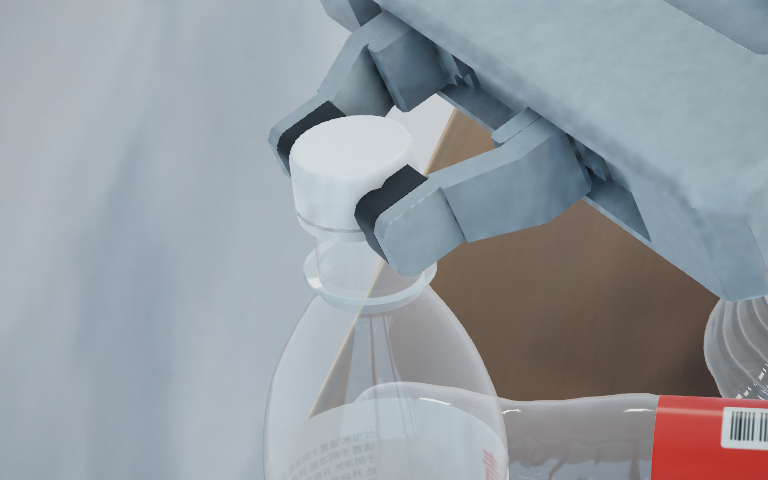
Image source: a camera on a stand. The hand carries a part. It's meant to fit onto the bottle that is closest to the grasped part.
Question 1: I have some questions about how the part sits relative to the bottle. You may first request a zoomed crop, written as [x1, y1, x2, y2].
[250, 40, 490, 280]
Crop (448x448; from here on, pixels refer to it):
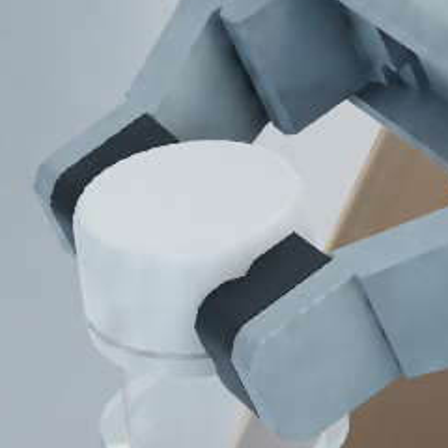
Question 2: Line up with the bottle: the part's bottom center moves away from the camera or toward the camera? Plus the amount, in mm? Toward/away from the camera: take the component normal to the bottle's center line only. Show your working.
Bottom at (205, 314), bottle at (223, 415)
Gap along the axis ≈ 14.3 mm
Pushed straight on, it lands at (213, 407)
Its miss has a component of 8.5 px away from the camera
Scale that way ≈ 3.97 px/mm
Offset = 8.5 / 3.97 = 2.1 mm
Answer: Toward, 2.1 mm
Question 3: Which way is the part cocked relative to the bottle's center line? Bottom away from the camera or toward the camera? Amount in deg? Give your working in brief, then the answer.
Bottom at (205, 314)
10 mm back along its center line: (196, 249)
If it were straight, that would be at (200, 248)
The difference has a component of 0.5 px toward the camera
At about 3.81 px/mm, that's 0.5 / 3.81 = 0.1 mm
Its top leans asin(0.1 / 10) = 1° that way, so its bottom points away from the camera
Answer: Away, 1 deg
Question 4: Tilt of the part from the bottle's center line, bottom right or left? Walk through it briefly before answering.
Bottom at (205, 314)
10 mm back along its center line: (196, 249)
If it were straight, that would be at (200, 248)
The difference has a component of 4.4 px left
At about 7.7 px/mm, that's 4.4 / 7.7 = 0.6 mm
Its top leans asin(0.6 / 10) = 3° that way, so its bottom points right
Answer: Right
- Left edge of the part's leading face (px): (88, 330)
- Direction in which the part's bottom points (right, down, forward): [0.12, 0.84, 0.53]
